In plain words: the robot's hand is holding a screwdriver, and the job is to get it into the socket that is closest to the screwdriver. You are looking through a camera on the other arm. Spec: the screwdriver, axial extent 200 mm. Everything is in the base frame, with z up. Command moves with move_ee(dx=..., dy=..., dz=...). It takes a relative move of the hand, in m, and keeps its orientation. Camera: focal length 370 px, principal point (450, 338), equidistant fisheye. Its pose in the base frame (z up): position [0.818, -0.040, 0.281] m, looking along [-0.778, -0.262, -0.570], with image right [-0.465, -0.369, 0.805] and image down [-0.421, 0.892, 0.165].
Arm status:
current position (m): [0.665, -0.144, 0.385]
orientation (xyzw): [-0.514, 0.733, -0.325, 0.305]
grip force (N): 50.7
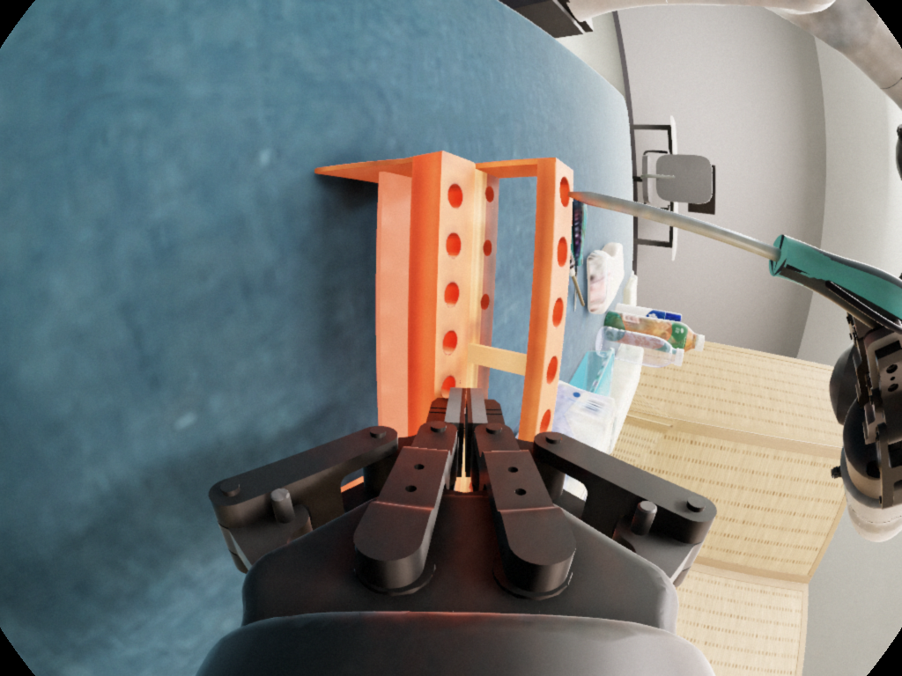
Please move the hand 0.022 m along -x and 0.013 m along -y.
move_ee(dx=-0.022, dy=-0.013, dz=0.000)
